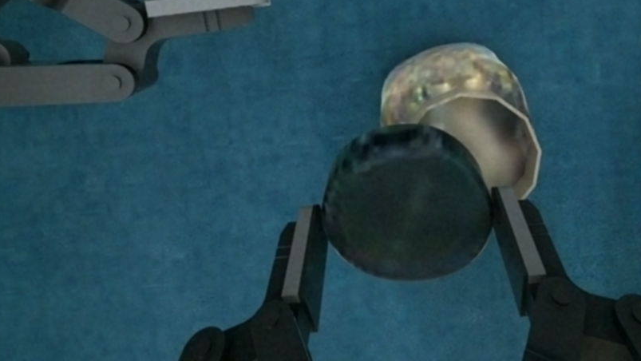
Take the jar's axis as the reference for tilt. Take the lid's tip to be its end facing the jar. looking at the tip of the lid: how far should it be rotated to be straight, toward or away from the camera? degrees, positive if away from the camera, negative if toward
+16°
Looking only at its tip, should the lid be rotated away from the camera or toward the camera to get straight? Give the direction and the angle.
Away from the camera, 16°
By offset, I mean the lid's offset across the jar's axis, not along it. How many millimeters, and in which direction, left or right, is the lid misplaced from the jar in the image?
29.2 mm, left
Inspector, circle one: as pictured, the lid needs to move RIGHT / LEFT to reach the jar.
Right
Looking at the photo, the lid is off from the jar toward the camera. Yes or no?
No
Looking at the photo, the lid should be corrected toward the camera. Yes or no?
Yes
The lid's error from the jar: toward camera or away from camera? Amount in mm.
Away from camera, 0.8 mm.
